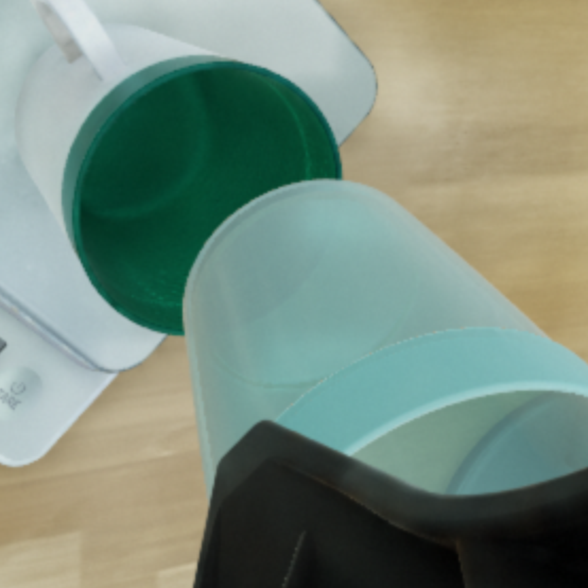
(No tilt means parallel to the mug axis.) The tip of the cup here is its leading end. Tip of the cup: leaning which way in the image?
Right

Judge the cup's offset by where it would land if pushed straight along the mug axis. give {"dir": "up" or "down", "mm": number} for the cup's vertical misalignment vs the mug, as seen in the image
{"dir": "down", "mm": 4}

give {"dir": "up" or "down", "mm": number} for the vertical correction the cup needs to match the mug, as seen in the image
{"dir": "up", "mm": 4}

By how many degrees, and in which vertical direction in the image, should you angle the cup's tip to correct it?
10.8° down

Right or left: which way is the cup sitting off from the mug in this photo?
right

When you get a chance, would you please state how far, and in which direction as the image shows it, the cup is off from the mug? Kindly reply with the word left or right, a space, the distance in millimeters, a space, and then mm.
right 1 mm
